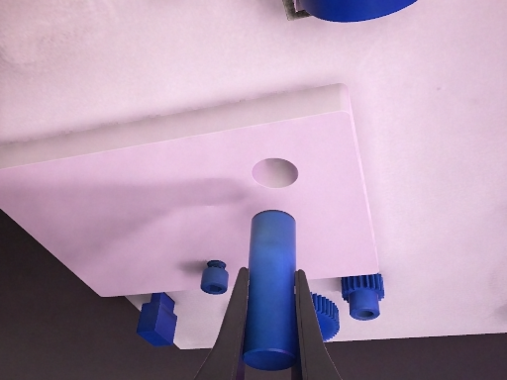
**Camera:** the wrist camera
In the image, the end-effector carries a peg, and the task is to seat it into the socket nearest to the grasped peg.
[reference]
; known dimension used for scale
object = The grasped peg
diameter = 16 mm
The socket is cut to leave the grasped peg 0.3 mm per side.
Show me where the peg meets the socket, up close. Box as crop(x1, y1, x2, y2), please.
crop(140, 110, 410, 380)
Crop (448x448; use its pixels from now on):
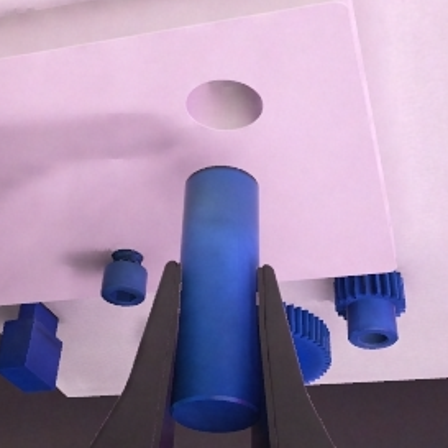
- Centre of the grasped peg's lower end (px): (221, 186)
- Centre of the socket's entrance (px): (224, 106)
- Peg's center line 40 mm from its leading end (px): (216, 362)
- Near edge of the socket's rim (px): (225, 80)
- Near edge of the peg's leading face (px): (222, 163)
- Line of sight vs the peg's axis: 53°
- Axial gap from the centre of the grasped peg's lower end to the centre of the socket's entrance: 17 mm
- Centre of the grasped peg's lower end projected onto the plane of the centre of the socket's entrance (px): (224, 127)
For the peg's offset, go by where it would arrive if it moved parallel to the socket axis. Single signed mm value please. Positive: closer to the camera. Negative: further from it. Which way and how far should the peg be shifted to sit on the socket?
7
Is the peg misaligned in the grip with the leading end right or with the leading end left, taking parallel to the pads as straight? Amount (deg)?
0°
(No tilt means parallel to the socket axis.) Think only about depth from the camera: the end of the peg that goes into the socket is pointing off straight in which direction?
Away from the camera
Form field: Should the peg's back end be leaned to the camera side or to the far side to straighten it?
The back end should be leaned 2° to the far side.
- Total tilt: 2°
